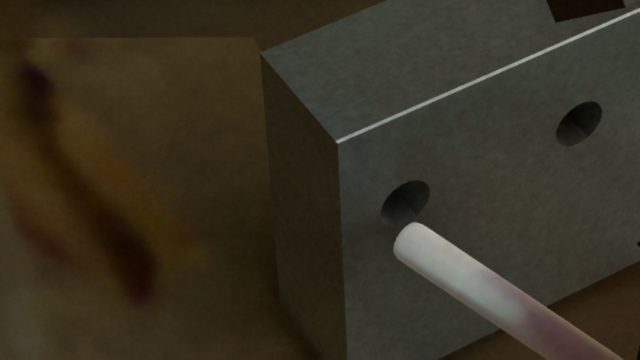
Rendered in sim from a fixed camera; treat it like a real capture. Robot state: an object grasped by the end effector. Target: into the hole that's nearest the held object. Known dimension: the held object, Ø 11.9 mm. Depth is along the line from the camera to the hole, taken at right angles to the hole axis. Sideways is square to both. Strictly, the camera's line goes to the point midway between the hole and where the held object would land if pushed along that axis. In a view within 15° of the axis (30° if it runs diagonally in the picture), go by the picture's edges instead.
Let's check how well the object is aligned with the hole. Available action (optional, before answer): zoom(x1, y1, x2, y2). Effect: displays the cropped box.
zoom(270, 140, 490, 360)
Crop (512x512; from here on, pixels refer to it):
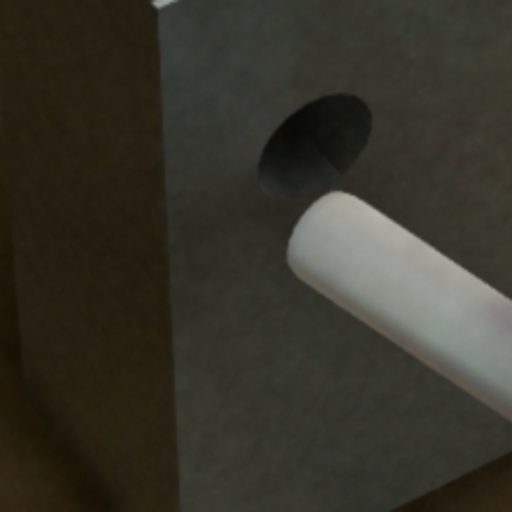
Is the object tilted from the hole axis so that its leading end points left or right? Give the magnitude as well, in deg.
left, 14 degrees
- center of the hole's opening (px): (315, 146)
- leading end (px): (314, 228)
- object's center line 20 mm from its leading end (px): (437, 311)
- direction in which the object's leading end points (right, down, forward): [-0.70, -0.47, 0.54]
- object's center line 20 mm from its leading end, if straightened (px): (405, 335)
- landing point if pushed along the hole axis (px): (269, 175)
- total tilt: 14 degrees
